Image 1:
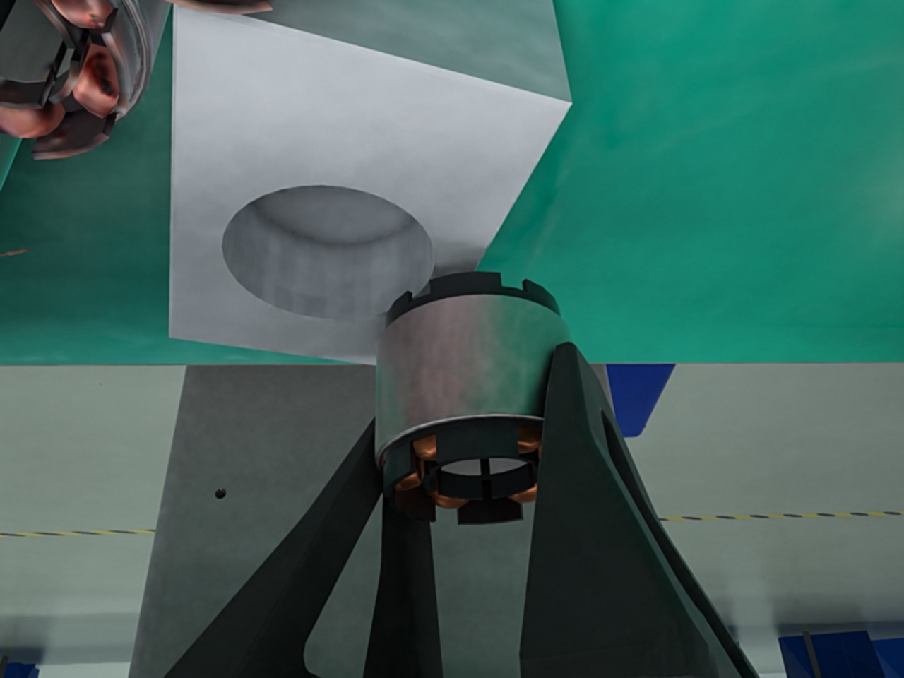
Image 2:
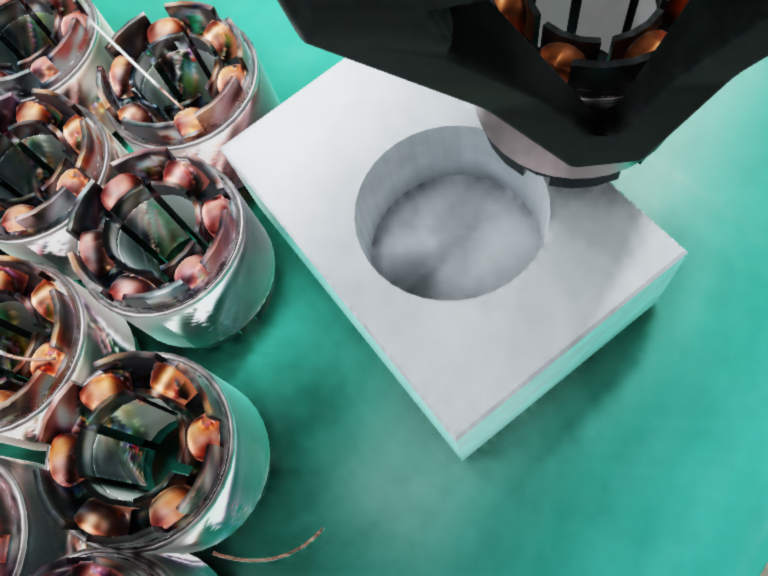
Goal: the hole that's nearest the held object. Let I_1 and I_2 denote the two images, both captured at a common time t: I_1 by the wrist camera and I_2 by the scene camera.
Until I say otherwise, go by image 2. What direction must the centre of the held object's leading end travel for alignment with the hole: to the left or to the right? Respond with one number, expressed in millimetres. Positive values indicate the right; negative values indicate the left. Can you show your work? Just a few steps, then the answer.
Leading end at (571, 109), hole at (450, 208)
Gap along the axis ≈ 9.3 mm
Pushed straight in, it lands at (567, 132)
Its miss has a component of 113.6 px to the right
Scale that way ≈ 4.23 px/mm
Offset = 113.6 / 4.23 = 26.9 mm
So: -26.9
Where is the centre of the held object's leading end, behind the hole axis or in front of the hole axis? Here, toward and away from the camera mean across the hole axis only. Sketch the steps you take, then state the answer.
Image 2: leading end at (571, 109), hole at (450, 208)
Image 1: leading end at (472, 324), hole at (330, 260)
Let g be the gap along the axis, d the offset away from image 2's camera, and s the offset to the right in image 2
s ≈ 26.9 mm
In image 2 it looks 18.7 mm out along the axis: 0.46 g + 0.87 d - 0.16 s = 18.7
In image 1 it looks 12.0 mm out along the axis: 0.78 g - 0.39 d + 0.49 s = 12.0
Solving: g = 9.3 mm, d = 21.5 mm
So: Behind
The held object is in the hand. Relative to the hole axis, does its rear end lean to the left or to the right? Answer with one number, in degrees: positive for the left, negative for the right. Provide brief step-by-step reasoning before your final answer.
Leading end at (571, 109)
30 mm back along its center line: (590, 16)
If it were straight, that would be at (587, 16)
The difference has a component of 2.7 px to the right
At about 5.46 px/mm, that's 2.7 / 5.46 = 0.5 mm
Its rear end leans asin(0.5 / 30) = 1° that way, so its leading end points to the left
So: -1
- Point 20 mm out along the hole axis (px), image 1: (325, 335)
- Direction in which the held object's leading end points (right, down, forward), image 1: [-0.05, -0.85, 0.53]
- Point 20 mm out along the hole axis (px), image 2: (445, 165)
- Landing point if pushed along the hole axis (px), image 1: (470, 292)
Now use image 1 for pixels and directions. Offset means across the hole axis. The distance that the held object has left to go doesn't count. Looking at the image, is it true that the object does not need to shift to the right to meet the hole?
Yes
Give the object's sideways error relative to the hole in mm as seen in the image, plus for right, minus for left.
+32.2 mm
